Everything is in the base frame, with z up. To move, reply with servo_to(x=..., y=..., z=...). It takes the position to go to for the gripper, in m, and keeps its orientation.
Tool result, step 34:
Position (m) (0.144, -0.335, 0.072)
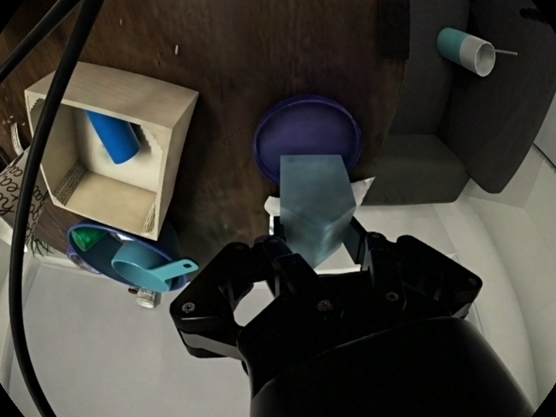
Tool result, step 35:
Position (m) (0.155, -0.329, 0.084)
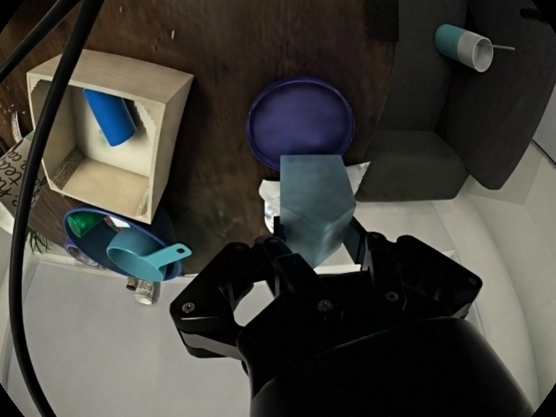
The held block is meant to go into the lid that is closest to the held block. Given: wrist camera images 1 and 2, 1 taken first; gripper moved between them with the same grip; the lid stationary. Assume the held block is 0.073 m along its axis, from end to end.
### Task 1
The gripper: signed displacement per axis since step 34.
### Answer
(0.011, 0.006, 0.012)
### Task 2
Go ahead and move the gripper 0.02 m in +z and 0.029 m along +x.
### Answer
servo_to(x=0.184, y=-0.329, z=0.104)
